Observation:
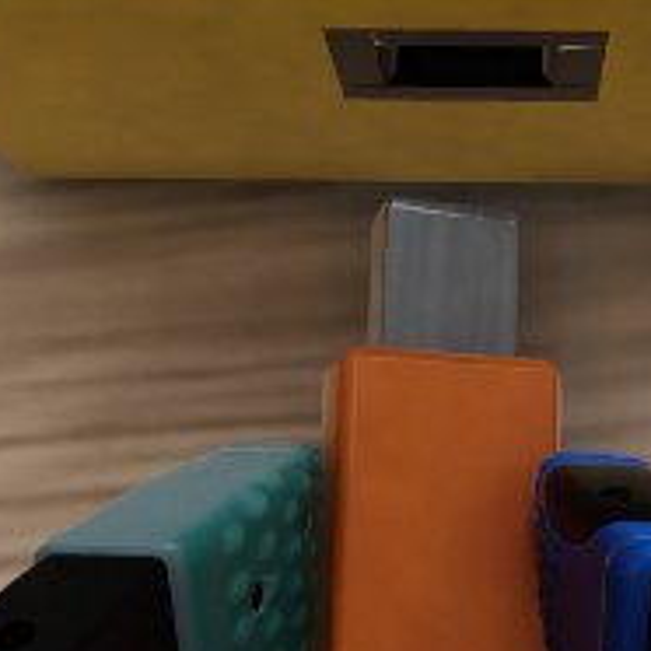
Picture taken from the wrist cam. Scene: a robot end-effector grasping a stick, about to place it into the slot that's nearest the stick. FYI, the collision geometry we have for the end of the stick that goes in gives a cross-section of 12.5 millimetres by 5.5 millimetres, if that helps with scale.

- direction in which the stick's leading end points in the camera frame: [0.02, -0.99, 0.16]
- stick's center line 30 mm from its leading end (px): [437, 540]
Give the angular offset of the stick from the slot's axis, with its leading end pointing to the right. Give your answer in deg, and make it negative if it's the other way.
0
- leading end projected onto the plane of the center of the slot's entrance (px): [449, 85]
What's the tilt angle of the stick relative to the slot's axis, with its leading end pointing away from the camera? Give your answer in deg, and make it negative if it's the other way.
-1
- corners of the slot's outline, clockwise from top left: [381, 47], [551, 49], [548, 85], [389, 84]
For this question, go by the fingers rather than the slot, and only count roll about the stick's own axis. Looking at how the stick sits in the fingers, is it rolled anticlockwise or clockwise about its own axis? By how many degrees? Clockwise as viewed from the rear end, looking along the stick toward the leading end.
clockwise, 18°
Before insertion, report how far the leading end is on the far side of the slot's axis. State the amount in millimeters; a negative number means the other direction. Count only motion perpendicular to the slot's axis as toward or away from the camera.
4.0
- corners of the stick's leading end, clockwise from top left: [385, 191], [521, 206], [502, 223], [372, 209]
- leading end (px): [446, 208]
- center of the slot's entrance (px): [467, 67]
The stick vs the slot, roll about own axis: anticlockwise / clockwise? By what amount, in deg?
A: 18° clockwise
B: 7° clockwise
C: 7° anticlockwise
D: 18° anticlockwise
A
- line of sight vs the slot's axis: 66°
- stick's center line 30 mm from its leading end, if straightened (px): [437, 540]
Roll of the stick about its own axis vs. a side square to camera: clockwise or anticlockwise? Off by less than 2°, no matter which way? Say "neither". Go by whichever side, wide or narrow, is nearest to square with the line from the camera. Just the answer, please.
clockwise
